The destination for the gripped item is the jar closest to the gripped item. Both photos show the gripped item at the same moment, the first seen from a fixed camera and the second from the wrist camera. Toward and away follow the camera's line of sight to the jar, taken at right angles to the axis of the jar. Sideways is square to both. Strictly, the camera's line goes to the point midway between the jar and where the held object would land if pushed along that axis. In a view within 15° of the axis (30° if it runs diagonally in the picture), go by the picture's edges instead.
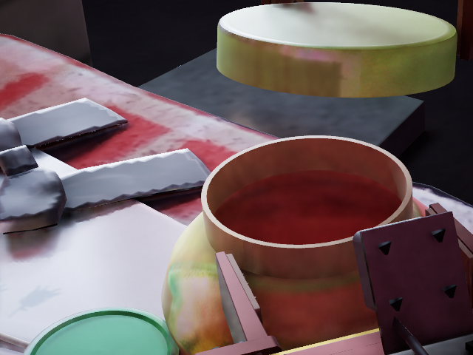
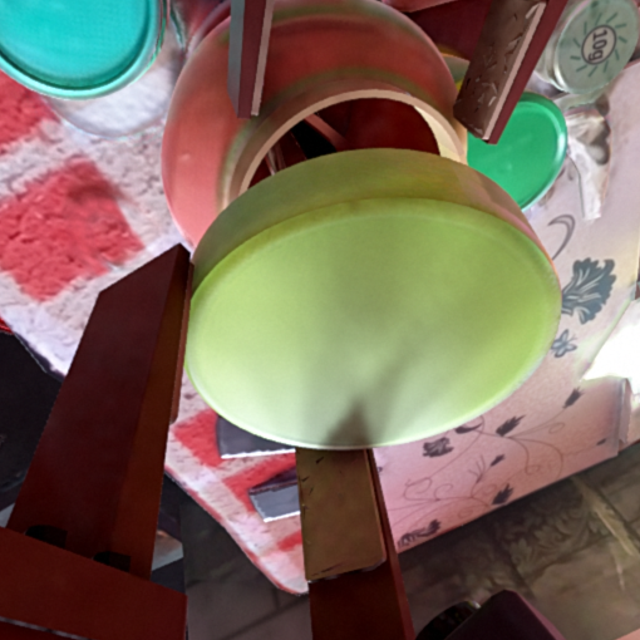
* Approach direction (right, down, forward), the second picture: [-0.23, -0.56, 0.79]
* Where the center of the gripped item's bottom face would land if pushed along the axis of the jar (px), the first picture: (340, 175)
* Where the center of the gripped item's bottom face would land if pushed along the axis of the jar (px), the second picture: (310, 225)
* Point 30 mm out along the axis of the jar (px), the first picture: (300, 116)

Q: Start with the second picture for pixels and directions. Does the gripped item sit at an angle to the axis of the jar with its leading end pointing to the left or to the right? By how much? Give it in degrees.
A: 14.5° right
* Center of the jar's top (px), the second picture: (355, 218)
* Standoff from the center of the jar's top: 44.7 mm
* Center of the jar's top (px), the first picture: (305, 187)
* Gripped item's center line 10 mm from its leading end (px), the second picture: (363, 336)

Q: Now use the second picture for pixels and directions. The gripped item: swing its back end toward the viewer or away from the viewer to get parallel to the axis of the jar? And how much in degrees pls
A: 1.5° toward
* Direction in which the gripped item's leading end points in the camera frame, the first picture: [-0.02, 0.95, 0.31]
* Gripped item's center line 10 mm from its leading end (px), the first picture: (336, 40)
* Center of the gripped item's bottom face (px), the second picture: (358, 306)
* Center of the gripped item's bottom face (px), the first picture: (334, 67)
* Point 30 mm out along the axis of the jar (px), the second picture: (392, 266)
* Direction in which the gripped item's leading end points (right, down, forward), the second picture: [-0.03, -0.70, 0.71]

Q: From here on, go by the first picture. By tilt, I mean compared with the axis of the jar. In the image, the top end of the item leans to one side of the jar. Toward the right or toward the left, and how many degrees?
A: Toward the right, 6.2°

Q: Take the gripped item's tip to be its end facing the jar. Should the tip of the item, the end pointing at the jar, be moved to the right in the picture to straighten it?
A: Yes

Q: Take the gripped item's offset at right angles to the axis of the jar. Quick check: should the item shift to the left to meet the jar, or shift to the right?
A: It should shift to the left.

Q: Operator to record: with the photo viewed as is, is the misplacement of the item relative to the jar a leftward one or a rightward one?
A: Rightward
